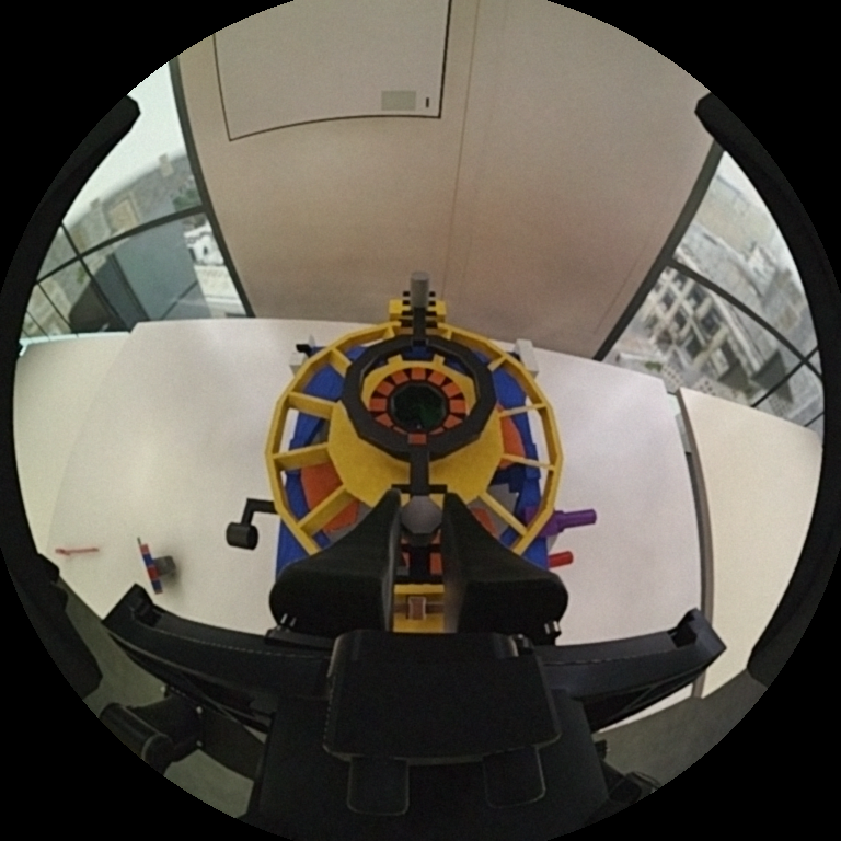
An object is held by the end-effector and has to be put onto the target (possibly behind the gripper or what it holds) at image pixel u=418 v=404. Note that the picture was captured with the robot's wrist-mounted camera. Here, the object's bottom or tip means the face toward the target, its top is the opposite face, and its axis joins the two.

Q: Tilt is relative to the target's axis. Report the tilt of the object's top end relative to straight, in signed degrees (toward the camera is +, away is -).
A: -5°
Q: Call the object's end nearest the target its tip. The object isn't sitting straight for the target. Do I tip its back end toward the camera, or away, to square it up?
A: Toward
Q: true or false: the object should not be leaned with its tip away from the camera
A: false
